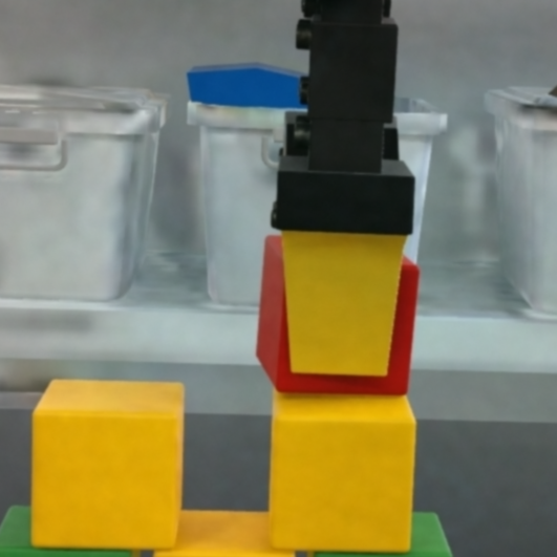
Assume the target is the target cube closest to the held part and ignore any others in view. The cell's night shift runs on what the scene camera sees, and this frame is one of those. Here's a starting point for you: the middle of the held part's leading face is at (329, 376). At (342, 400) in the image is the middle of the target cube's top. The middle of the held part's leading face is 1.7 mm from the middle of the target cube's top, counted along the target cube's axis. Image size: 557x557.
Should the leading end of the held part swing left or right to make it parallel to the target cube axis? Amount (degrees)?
3° right
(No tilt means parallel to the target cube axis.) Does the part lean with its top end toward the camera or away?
toward
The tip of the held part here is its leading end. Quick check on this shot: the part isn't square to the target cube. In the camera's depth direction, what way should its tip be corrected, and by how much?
Toward the camera, 3°
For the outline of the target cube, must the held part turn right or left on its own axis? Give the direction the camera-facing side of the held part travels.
left
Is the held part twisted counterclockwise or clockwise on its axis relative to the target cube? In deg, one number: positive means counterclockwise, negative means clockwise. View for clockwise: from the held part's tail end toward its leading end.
9
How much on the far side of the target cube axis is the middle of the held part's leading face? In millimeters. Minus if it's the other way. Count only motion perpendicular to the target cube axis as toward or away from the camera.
15.5
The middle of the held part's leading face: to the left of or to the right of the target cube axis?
left
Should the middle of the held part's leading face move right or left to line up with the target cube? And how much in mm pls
3.1 mm right
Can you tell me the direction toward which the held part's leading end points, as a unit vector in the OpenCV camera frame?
[-0.09, 0.98, 0.20]
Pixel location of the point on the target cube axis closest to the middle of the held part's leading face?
(342, 393)
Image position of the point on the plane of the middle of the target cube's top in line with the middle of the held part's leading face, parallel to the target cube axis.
(329, 383)
